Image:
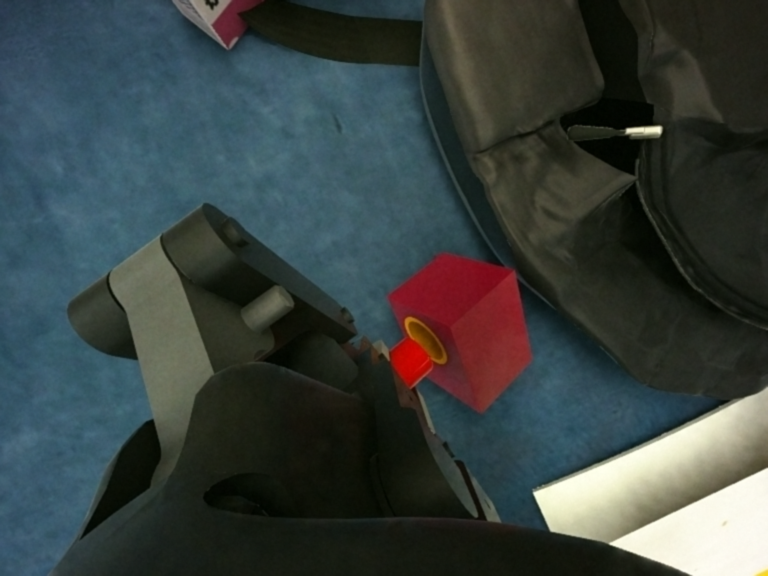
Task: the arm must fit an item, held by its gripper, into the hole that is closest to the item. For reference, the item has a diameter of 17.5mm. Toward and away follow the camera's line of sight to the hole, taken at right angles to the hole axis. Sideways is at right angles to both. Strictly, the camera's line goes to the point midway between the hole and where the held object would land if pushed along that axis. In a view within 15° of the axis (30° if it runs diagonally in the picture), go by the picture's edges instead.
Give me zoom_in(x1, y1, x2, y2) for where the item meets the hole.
zoom_in(380, 300, 480, 400)
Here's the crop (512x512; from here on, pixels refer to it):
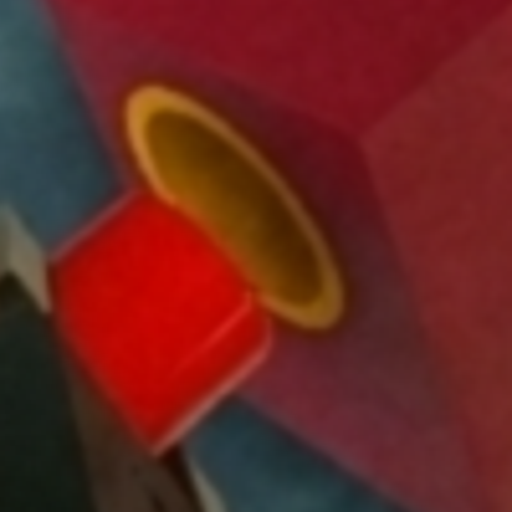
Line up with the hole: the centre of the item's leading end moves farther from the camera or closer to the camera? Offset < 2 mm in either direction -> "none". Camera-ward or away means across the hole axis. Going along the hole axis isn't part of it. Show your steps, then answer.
Leading end at [199, 269], hole at [230, 208]
Gap along the axis ≈ 9.7 mm
Pushed straight in, it lands at [279, 199]
Its miss has a component of 43.5 px closer to the camera
Scale that way ≈ 4.14 px/mm
Offset = 43.5 / 4.14 = 10.5 mm
Final answer: Farther
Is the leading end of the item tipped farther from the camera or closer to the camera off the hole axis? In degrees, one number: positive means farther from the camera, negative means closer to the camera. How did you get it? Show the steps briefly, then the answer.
If it were straight, the item would be seen about 71° from end-on
It's seen about 72° from end-on
Its rear end leans 72 - 71 = 1° farther from the camera, so its leading end points closer to the camera
Final answer: -1
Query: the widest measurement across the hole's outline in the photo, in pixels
250
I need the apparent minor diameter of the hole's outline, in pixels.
88
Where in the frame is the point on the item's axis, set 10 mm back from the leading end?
[113, 346]
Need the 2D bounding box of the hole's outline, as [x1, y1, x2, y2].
[145, 109, 321, 305]
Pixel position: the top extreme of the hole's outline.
[148, 115]
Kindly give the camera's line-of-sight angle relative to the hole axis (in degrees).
69
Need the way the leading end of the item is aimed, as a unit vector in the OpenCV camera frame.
[0.75, -0.57, 0.34]
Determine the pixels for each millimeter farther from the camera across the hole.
3.9
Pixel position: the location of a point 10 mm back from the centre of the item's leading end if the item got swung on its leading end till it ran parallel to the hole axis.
[113, 346]
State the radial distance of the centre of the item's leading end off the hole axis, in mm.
10.7
